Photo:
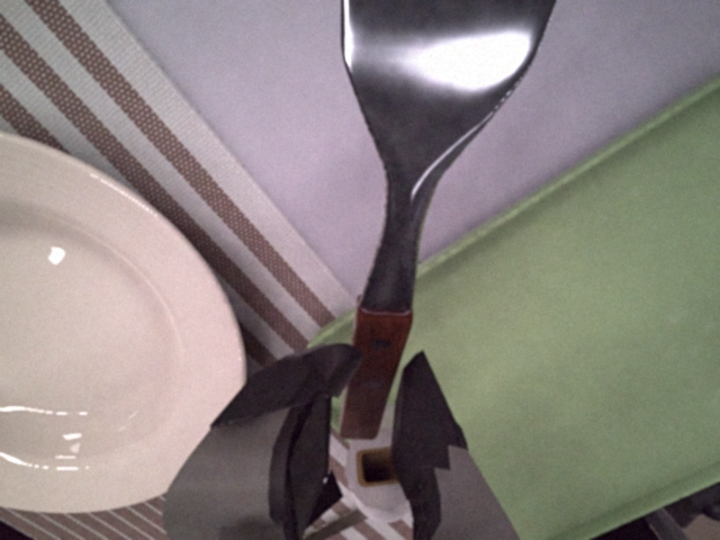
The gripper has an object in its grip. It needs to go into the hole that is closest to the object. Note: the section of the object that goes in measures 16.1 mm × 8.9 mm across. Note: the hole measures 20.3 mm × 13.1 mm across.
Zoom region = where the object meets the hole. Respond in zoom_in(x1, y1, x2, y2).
zoom_in(300, 350, 470, 520)
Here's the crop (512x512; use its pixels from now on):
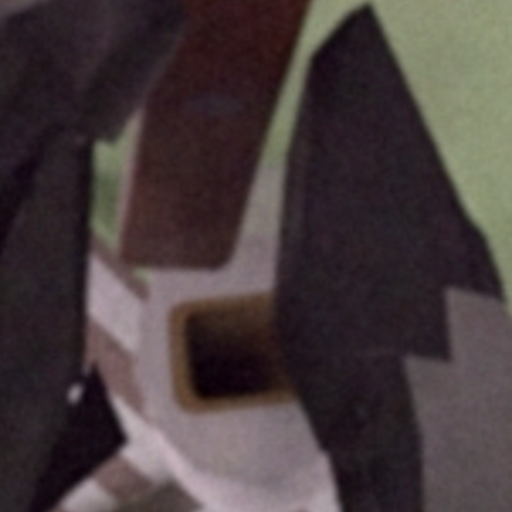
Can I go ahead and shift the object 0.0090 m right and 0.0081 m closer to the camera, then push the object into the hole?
No. Swing the object's tail end 7.1° left and 3.5° farther from the camera, pivoting on its leading end. Twist it 6.5° counterclockwise, as seen from its tail end. Then make that move, and slide it straight in.
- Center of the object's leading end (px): (173, 241)
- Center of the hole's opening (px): (250, 349)
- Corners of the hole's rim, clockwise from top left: (181, 311), (309, 296), (323, 387), (189, 403)
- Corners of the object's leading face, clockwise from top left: (127, 209), (221, 213), (221, 275), (124, 271)
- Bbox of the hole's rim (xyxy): [181, 296, 323, 403]
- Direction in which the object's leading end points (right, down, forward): [-0.07, 0.61, 0.79]
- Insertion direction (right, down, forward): [0.06, 0.64, 0.76]
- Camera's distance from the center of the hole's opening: 20.7 cm
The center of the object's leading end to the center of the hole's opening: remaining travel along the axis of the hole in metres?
Hard to tell from nearly end-on: roughly 0.0190 to 0.0410 m. A side view would help.
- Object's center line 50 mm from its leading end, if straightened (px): (142, 84)
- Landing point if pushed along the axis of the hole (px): (186, 303)
